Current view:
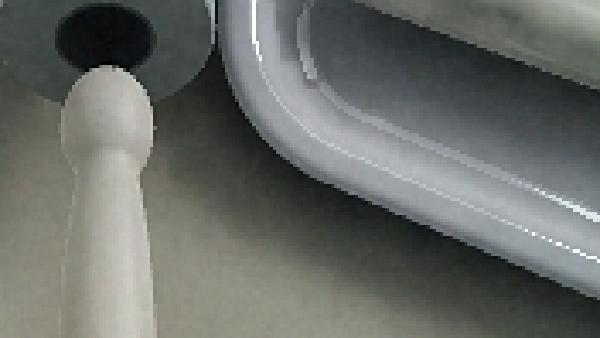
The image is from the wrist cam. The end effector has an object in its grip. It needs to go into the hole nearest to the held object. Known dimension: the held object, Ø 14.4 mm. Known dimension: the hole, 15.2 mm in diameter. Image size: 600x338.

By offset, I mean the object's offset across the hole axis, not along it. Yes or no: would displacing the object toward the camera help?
No
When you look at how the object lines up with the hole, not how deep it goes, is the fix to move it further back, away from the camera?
Yes
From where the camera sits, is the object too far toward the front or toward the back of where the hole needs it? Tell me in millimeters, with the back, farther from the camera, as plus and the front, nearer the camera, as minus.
-4 mm
